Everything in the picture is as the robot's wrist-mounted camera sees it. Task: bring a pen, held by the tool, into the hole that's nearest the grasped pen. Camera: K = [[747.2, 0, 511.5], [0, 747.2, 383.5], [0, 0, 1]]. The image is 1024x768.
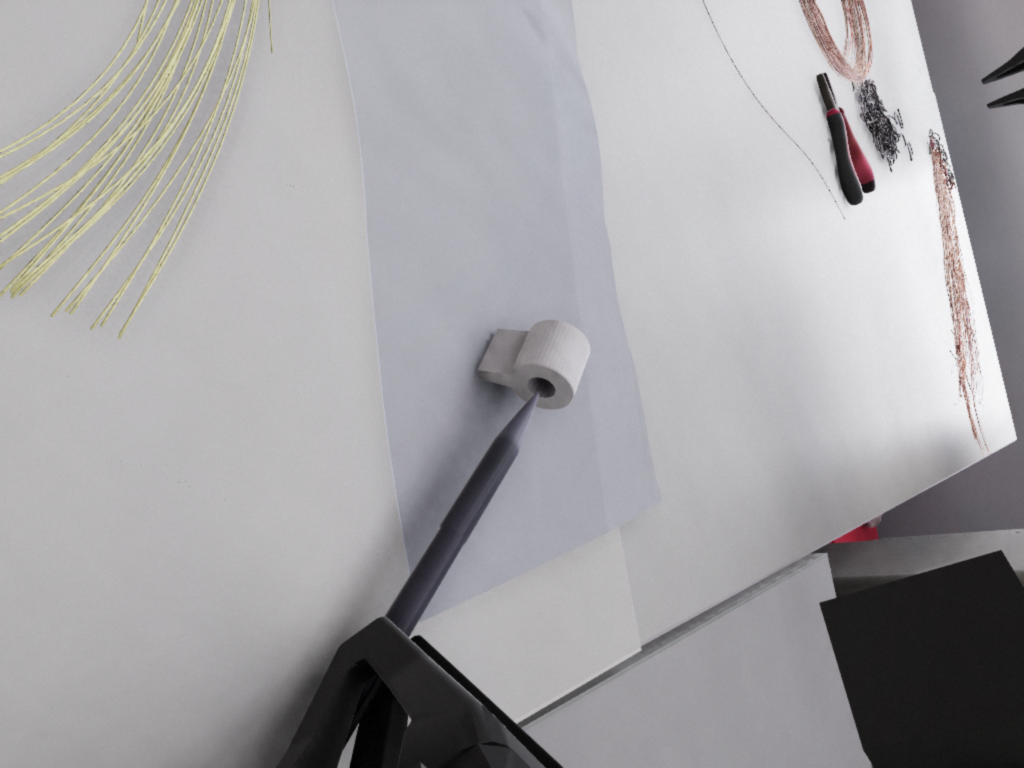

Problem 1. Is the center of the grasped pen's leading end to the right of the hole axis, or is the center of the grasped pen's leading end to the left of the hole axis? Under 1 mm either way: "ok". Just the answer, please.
ok
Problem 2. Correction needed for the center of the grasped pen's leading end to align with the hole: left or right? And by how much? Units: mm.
0 mm
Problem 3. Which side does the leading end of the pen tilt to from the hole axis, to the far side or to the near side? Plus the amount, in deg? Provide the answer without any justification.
1° to the far side
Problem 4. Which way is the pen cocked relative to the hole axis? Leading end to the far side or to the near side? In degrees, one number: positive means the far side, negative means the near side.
1
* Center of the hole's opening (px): [541, 387]
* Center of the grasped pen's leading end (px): [538, 392]
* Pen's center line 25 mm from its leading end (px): [506, 446]
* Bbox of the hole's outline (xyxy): [527, 377, 555, 397]
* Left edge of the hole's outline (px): [527, 382]
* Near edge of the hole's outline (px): [544, 378]
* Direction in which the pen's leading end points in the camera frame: [0.42, -0.66, 0.62]
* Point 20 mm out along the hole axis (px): [522, 434]
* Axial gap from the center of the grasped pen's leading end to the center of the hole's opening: 1 mm
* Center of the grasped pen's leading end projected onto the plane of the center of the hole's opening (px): [539, 390]
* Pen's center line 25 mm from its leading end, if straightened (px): [515, 451]
